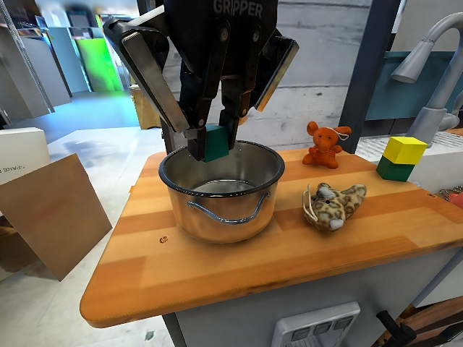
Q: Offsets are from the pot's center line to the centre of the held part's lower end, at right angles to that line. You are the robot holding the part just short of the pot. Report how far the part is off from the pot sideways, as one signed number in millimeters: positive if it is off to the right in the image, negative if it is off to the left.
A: -12.7 mm

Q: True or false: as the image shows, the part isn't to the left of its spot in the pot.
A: False

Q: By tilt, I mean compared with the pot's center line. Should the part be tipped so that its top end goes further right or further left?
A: right

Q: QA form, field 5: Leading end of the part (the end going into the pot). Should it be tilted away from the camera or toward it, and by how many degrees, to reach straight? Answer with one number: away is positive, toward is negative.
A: 5°

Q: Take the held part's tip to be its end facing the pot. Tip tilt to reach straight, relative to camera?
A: 5° away from the camera.
